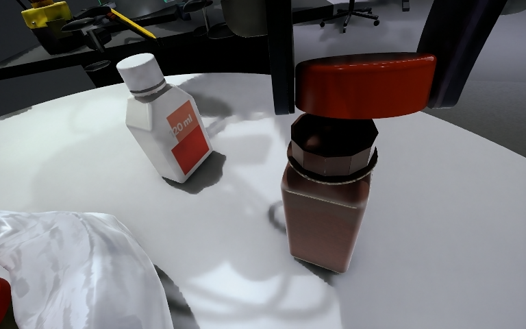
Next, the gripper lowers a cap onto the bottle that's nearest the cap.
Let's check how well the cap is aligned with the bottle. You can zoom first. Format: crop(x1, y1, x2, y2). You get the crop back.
crop(230, 20, 500, 290)
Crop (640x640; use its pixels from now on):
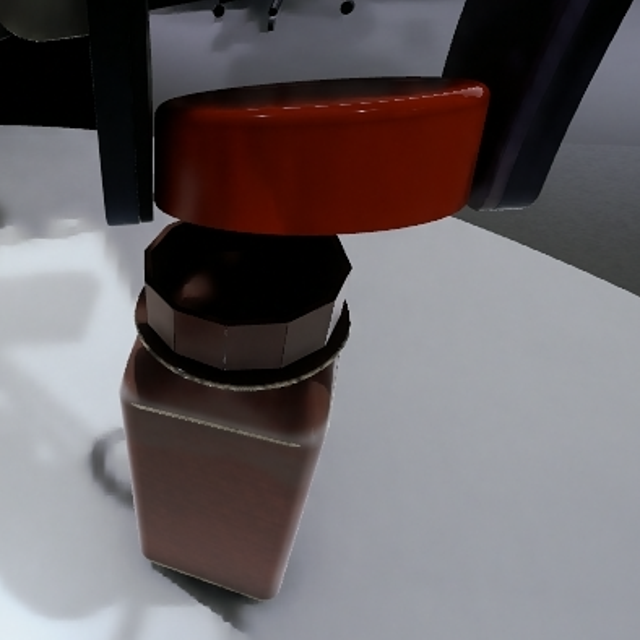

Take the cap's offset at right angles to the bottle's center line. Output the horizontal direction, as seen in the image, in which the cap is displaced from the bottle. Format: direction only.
right

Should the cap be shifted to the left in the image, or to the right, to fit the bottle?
It should be shifted to the left.

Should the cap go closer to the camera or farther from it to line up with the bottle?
Farther

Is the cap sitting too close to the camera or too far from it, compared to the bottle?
Too close

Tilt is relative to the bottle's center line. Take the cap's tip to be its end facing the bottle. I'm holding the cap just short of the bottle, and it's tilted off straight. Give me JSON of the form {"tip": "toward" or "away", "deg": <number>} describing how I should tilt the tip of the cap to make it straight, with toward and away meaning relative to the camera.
{"tip": "away", "deg": 18}

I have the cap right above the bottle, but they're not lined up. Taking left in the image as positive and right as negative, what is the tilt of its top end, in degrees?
3°
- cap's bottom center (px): x=297, y=193
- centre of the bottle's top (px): x=241, y=257
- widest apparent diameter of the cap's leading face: 314 px
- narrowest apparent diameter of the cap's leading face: 69 px
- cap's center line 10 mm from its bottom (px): x=303, y=124
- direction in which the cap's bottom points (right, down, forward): [0.09, 0.89, 0.45]
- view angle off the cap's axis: 77°
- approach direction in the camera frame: [0.14, 0.70, 0.70]
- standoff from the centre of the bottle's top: 18.0 mm
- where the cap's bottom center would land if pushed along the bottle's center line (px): x=283, y=284
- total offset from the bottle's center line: 10.4 mm
